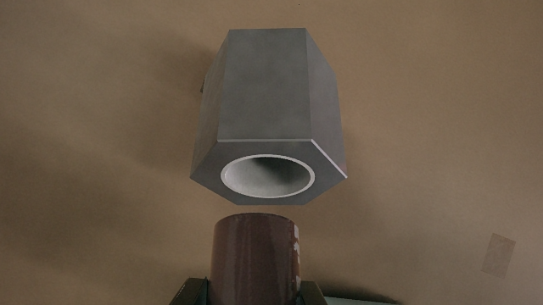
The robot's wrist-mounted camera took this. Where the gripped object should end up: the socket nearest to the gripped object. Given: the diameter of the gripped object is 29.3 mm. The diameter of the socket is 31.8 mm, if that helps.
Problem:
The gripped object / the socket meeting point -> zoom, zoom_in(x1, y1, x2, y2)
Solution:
zoom_in(150, 45, 410, 305)
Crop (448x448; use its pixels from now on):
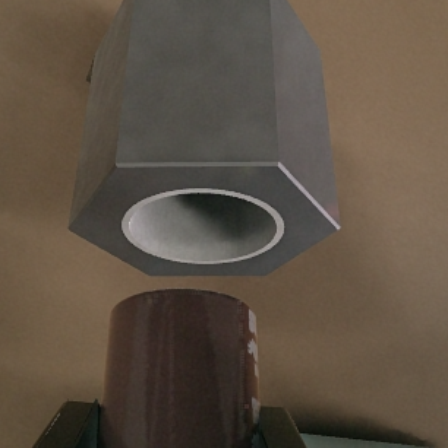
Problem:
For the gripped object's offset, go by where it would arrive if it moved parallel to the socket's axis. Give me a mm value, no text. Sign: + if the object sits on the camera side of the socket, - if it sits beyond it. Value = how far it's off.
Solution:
-2
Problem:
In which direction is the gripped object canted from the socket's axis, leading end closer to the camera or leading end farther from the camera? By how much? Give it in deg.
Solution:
farther, 1°
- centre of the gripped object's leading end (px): [183, 314]
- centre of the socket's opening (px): [203, 230]
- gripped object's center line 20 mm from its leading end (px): [180, 418]
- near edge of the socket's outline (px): [205, 192]
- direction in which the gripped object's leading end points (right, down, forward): [0.00, -0.84, 0.54]
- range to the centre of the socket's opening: 13.0 cm
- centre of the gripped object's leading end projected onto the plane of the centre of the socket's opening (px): [186, 233]
